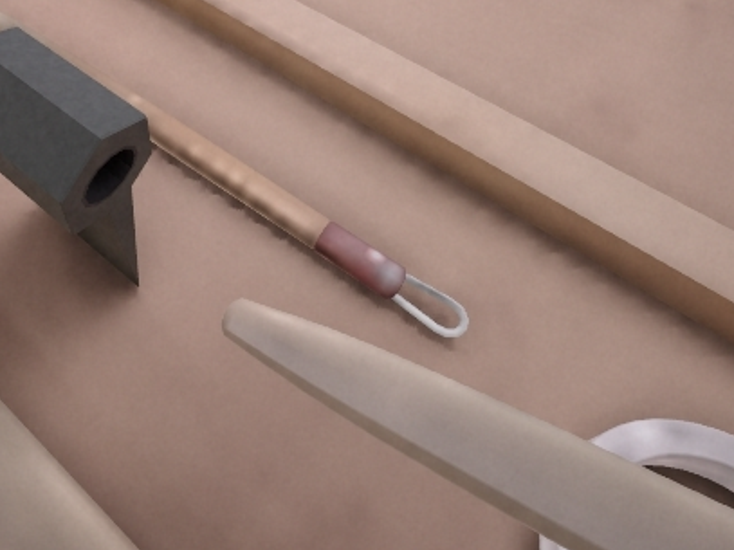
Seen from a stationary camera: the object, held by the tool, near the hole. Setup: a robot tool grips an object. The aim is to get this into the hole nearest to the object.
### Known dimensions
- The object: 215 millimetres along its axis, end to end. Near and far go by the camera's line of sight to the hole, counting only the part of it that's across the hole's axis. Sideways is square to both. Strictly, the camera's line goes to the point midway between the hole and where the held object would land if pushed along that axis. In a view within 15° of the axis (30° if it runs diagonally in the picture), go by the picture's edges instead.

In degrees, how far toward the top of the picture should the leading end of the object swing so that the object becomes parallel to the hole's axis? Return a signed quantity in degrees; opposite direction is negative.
12

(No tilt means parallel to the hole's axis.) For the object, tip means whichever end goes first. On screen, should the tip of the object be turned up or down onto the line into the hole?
up

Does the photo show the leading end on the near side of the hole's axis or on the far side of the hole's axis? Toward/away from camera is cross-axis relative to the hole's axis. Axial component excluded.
near side

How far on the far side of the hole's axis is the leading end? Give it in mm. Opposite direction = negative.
-2.7

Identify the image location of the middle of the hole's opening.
[110, 176]

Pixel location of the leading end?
[227, 314]

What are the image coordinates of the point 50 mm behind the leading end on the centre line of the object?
[544, 475]

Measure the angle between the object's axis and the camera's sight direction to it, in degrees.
76°

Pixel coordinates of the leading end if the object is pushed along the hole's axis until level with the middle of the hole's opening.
[86, 199]

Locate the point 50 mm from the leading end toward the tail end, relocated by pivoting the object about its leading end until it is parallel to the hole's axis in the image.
[511, 544]

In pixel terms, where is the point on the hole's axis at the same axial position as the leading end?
[251, 284]
